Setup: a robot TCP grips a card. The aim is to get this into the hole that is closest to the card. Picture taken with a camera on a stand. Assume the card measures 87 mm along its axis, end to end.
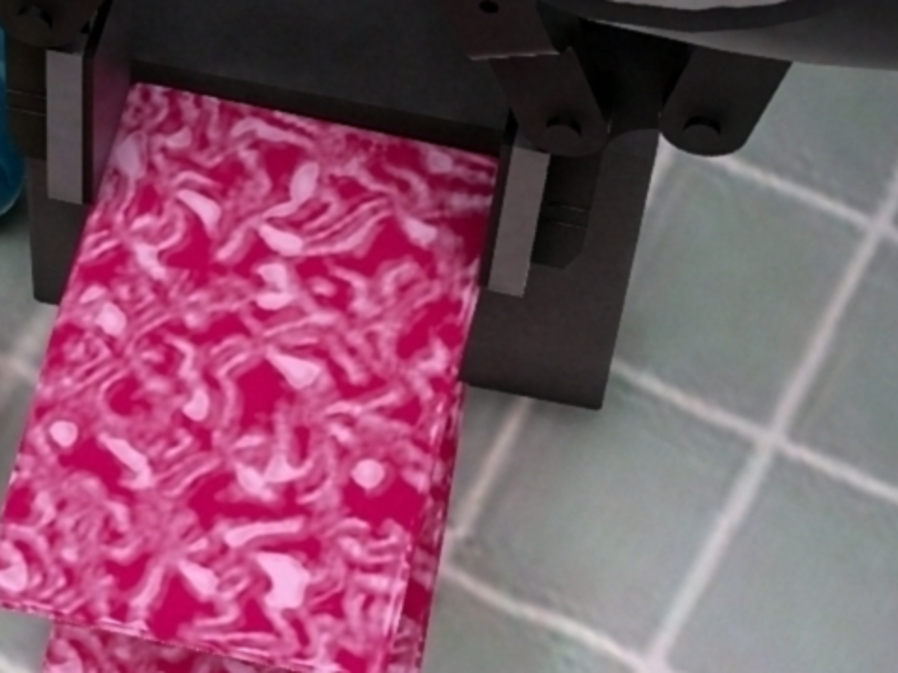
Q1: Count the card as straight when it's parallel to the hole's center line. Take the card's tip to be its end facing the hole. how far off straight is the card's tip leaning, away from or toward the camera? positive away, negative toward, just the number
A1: -2°

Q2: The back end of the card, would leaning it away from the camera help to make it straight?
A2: No

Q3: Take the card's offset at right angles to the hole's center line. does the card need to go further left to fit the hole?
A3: no

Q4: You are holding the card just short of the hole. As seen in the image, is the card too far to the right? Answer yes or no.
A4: No

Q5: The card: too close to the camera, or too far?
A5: Too close

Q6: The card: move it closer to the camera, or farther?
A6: Farther
